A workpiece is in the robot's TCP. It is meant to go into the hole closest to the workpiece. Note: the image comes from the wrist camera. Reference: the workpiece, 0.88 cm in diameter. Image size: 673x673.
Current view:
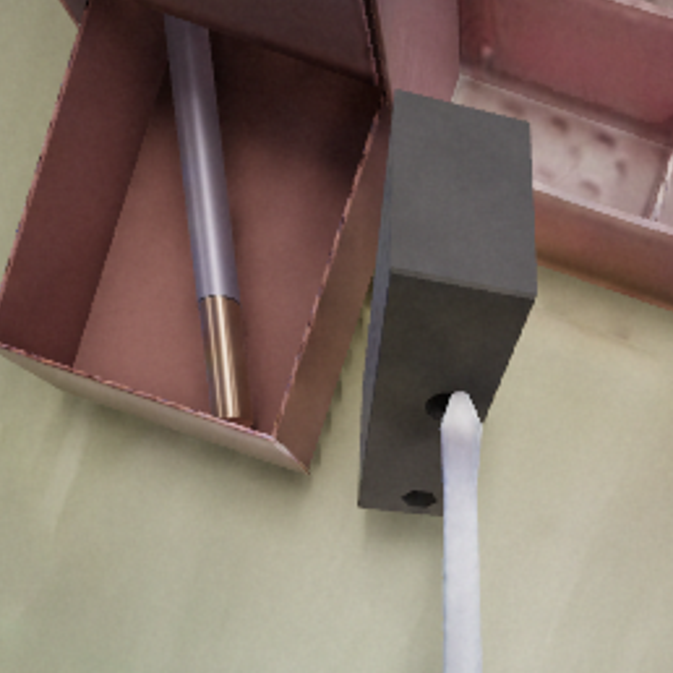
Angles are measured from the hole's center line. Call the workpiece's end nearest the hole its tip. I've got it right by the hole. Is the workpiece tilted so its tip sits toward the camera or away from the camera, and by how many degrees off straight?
Tip away from the camera, 4°
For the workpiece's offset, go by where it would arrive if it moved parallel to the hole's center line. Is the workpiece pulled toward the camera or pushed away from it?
pulled
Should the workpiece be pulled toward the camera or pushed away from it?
pushed
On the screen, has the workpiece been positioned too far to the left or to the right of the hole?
It has been positioned too far to the right.
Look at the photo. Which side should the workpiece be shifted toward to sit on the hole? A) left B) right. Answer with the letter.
A
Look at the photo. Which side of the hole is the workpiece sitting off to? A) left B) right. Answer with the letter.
B
